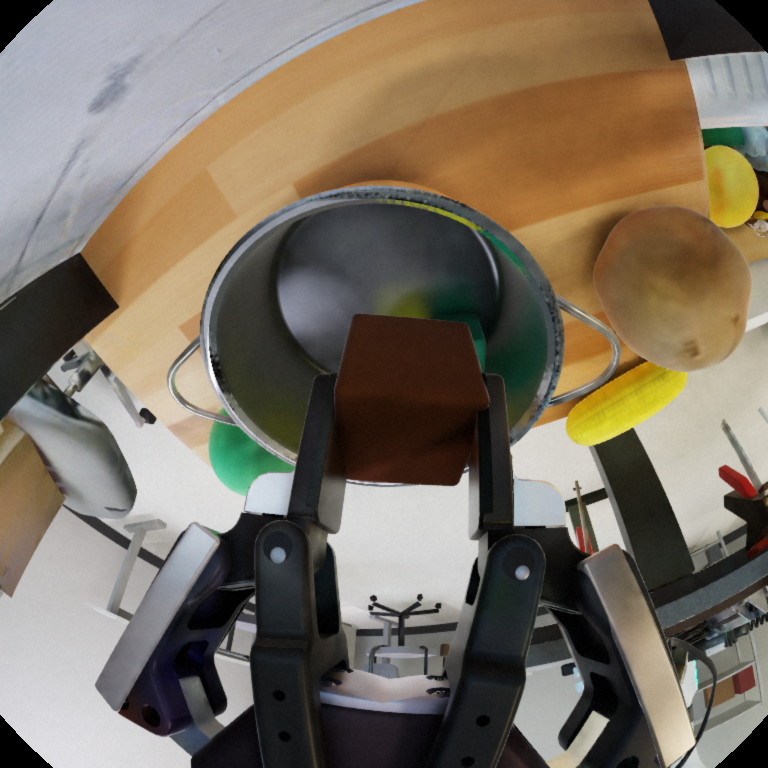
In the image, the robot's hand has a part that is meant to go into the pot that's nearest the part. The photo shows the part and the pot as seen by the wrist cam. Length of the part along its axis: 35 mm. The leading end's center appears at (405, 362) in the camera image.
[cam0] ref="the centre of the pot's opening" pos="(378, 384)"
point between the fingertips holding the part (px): (409, 393)
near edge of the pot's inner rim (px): (380, 199)
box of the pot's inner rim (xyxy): [209, 201, 553, 483]
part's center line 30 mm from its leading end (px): (405, 432)
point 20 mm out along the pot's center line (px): (374, 428)
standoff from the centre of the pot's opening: 0.7 mm
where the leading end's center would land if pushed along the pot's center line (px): (405, 361)

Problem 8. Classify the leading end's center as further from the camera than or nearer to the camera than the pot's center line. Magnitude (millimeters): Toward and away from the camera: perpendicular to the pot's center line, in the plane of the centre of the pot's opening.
nearer, 10.4 mm

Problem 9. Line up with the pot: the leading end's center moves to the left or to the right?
left

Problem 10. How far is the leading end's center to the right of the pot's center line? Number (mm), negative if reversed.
8.7

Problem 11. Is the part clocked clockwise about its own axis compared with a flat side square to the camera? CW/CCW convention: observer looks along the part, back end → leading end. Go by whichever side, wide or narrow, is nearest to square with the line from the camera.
yes

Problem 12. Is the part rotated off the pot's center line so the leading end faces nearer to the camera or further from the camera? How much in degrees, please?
further, 1°

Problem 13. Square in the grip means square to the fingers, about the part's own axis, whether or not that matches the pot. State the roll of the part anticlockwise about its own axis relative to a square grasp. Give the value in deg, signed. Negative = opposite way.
-9

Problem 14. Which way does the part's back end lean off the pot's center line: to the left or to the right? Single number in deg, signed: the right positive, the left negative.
0
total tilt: 1°
